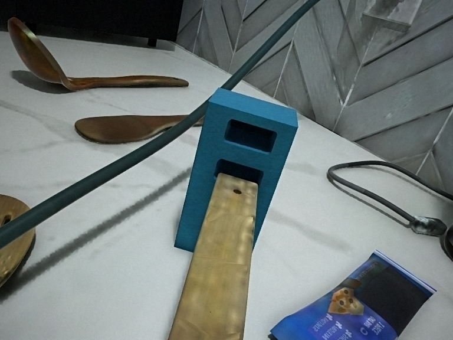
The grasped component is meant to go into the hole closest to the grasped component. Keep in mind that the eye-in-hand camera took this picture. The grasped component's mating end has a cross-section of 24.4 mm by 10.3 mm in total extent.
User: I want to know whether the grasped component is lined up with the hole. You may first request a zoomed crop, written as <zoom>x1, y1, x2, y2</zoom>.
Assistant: <zoom>150, 70, 320, 240</zoom>
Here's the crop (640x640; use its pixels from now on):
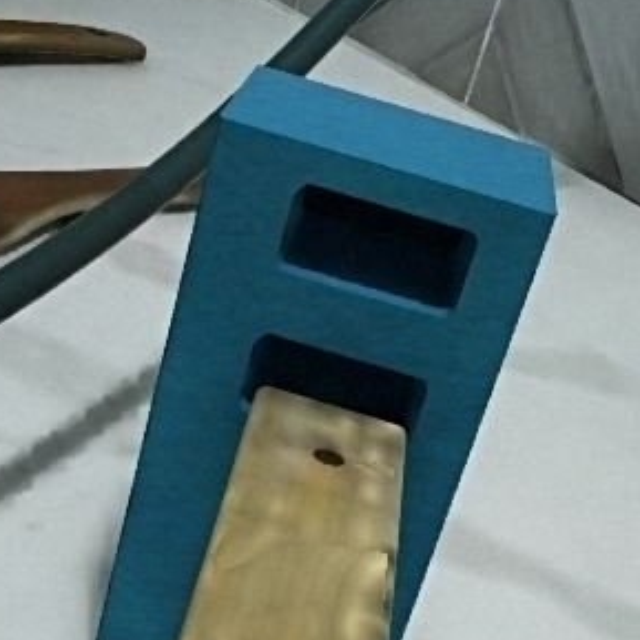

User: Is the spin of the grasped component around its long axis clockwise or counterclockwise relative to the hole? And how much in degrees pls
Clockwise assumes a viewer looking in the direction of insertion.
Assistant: 0 degrees

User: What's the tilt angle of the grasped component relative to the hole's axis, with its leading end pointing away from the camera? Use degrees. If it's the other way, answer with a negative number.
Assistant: +2

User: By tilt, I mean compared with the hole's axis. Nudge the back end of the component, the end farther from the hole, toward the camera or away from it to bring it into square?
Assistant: Away from it

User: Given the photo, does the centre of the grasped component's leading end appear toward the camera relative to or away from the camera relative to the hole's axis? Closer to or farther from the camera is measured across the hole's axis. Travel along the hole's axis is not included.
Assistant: away

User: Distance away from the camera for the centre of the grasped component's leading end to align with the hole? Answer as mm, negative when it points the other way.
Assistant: -2

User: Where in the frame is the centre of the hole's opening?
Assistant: [331, 395]

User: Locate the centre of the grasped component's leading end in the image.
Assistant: [325, 428]

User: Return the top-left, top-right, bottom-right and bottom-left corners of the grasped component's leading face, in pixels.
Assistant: [260, 380], [407, 423], [389, 476], [245, 433]

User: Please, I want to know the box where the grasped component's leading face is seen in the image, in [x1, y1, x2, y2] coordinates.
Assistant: [245, 380, 407, 476]

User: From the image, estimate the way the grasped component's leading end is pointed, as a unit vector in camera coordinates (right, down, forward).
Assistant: [0.12, -0.40, 0.91]

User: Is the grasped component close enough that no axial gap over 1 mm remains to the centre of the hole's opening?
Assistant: no

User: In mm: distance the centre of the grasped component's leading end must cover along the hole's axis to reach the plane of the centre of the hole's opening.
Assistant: 7 mm

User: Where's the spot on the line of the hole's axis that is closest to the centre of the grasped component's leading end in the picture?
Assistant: [326, 416]

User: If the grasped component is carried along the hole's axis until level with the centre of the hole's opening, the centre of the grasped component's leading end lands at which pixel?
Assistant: [330, 408]
